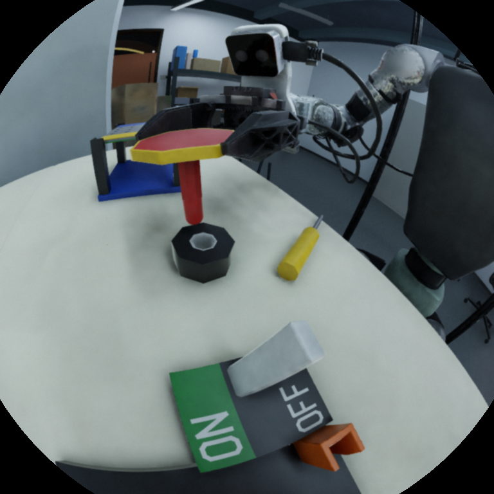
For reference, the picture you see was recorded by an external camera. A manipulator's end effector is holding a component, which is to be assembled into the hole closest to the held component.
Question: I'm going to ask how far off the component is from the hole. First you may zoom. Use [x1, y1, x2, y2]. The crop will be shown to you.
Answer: [120, 140, 240, 260]
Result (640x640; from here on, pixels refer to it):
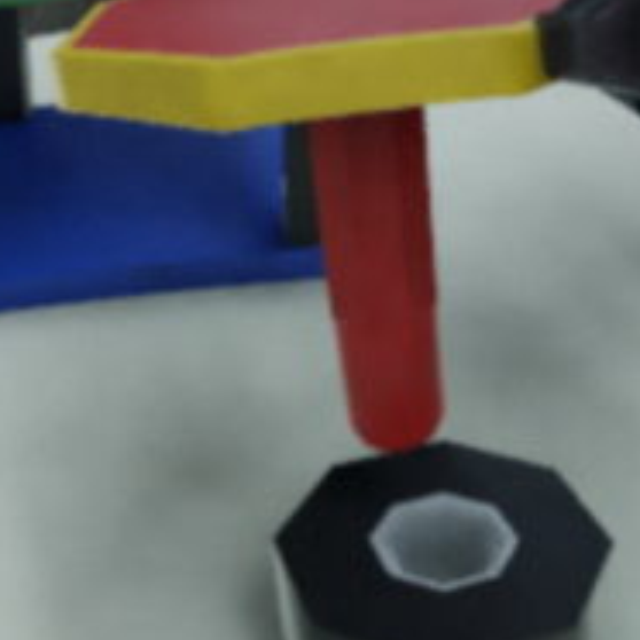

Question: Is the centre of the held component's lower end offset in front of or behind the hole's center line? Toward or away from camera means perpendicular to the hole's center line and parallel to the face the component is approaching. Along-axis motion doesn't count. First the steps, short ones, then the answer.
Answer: Lower end at [398, 429], hole at [443, 539]
Gap along the axis ≈ 14.0 mm
Pushed straight in, it lands at [398, 511]
Its miss has a component of 27.6 px away from the viewer
Scale that way ≈ 4.61 px/mm
Offset = 27.6 / 4.61 = 6.0 mm
=> behind

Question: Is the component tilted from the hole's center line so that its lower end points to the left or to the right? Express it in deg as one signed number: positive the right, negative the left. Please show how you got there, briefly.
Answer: Lower end at [398, 429]
50 mm back along its center line: [361, 58]
If it were straight, that would be at [412, 57]
The difference has a component of 50.6 px to the left
At about 9.05 px/mm, that's 50.6 / 9.05 = 5.6 mm
Its upper end leans asin(5.6 / 50) = 6° that way, so its lower end points to the right
=> 6

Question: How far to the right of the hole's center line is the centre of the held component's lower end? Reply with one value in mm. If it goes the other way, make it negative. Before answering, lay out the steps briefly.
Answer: Lower end at [398, 429], hole at [443, 539]
Gap along the axis ≈ 14.0 mm
Pushed straight in, it lands at [398, 511]
Its miss has a component of 44.9 px to the left
Scale that way ≈ 7.16 px/mm
Offset = 44.9 / 7.16 = 6.3 mm
=> -6.3
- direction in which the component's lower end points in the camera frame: [-0.05, 0.74, 0.67]
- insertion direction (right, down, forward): [-0.16, 0.74, 0.65]
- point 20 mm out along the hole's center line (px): [447, 417]
